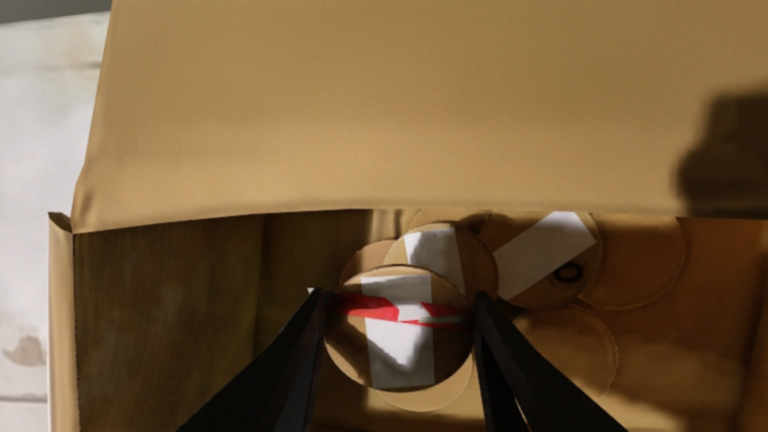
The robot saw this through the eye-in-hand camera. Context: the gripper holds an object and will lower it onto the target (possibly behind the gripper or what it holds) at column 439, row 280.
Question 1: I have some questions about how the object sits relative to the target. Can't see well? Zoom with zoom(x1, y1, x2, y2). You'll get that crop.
zoom(250, 102, 580, 432)
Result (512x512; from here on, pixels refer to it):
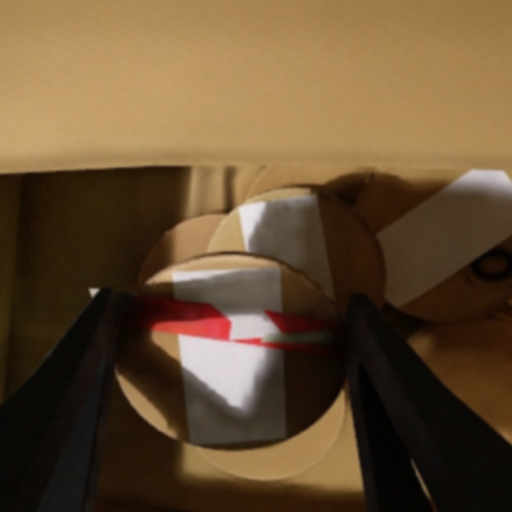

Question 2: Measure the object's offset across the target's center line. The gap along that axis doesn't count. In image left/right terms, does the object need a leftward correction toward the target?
No

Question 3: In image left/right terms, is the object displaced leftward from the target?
Yes

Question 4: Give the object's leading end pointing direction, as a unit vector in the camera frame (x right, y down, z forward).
[0.03, -0.34, 0.94]

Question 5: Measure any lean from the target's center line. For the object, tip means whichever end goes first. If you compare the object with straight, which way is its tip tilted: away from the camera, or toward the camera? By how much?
Toward the camera, 13 degrees

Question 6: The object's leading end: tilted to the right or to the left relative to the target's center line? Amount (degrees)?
Left, 6 deg

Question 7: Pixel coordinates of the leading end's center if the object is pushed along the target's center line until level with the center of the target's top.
(242, 298)

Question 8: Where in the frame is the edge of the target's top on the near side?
(299, 186)

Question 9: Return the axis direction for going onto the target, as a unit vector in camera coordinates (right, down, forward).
[0.13, -0.11, 0.99]

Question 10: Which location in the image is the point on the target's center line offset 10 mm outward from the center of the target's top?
(294, 287)

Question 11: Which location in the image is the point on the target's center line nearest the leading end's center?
(298, 329)

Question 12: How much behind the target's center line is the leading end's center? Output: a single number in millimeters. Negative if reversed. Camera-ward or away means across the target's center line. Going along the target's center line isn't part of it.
+8

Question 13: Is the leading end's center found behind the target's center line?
Yes

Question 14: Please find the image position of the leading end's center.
(231, 355)

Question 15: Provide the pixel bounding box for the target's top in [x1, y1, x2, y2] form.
[203, 187, 388, 363]

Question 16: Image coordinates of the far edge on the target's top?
(288, 364)
